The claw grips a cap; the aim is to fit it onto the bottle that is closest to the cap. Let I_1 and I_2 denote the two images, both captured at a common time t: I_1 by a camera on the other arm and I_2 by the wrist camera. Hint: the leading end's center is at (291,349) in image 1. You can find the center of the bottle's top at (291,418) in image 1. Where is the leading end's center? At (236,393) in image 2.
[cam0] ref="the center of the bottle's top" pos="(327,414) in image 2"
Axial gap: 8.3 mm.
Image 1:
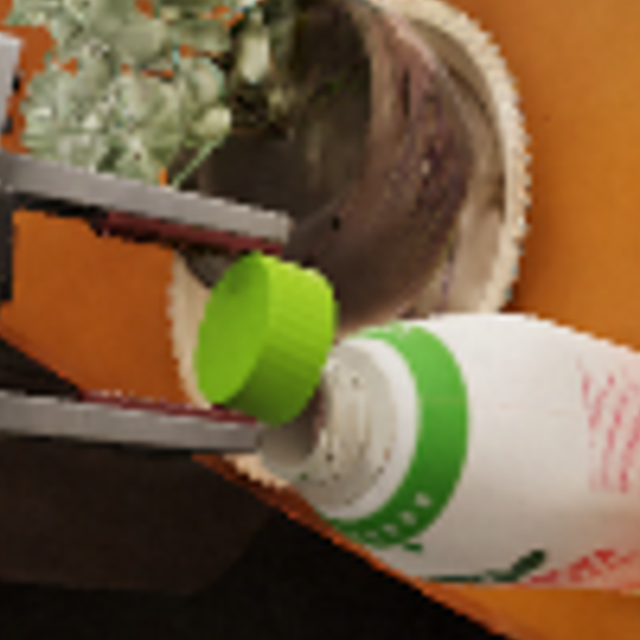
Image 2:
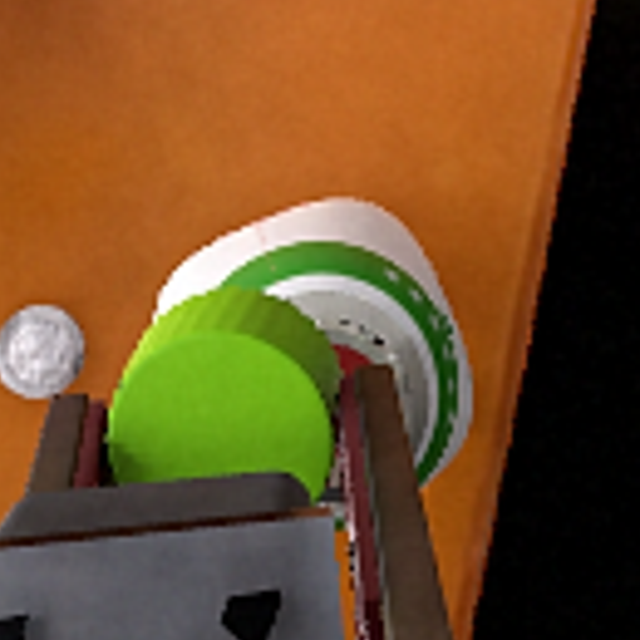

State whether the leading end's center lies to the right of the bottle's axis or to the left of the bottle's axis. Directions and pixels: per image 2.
left
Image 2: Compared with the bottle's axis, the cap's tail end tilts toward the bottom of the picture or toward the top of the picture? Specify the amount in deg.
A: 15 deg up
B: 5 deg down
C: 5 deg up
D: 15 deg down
D
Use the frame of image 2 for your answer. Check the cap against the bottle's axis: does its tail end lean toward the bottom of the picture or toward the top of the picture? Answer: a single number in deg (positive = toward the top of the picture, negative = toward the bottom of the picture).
-15
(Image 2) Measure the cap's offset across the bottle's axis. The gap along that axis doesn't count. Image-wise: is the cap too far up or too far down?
Too far up
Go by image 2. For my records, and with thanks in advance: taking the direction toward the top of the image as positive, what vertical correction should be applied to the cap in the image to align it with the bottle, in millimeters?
-4.2 mm
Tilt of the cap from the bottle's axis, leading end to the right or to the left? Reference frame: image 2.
right
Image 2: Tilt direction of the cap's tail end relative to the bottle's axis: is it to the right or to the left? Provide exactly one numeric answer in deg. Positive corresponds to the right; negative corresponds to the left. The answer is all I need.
-6
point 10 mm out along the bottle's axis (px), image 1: (260,413)
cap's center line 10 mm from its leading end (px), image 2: (226,423)
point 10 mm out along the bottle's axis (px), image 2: (330,425)
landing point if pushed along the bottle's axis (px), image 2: (237,385)
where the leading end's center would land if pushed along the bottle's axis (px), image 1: (316,355)
